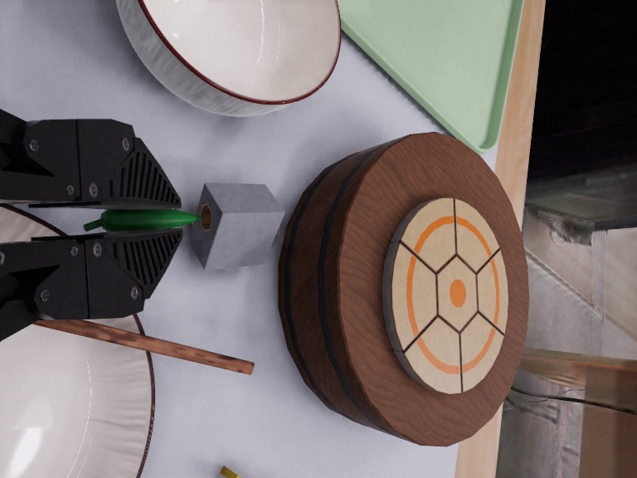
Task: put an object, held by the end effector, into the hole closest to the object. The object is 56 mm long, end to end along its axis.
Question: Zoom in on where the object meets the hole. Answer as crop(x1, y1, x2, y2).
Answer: crop(90, 140, 220, 270)
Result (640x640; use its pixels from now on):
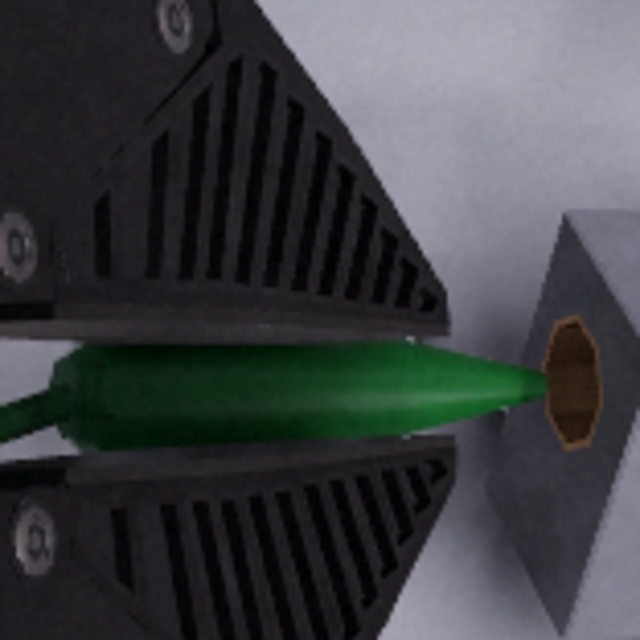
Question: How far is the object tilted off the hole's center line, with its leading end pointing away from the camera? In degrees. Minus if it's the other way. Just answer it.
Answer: 8.5
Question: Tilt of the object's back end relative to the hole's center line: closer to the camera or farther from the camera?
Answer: closer
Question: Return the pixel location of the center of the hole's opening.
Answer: (572, 382)
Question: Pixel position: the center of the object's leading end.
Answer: (541, 384)
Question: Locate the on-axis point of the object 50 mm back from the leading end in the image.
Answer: (41, 398)
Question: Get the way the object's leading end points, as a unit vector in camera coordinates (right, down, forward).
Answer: [0.68, -0.06, 0.73]
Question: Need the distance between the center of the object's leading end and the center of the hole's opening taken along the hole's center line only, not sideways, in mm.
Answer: 3.6 mm
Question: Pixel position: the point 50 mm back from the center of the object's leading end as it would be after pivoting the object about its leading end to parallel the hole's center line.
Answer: (15, 398)
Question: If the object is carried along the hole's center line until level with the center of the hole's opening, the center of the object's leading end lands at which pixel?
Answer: (574, 383)
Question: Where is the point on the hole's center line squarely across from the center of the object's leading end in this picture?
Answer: (539, 383)
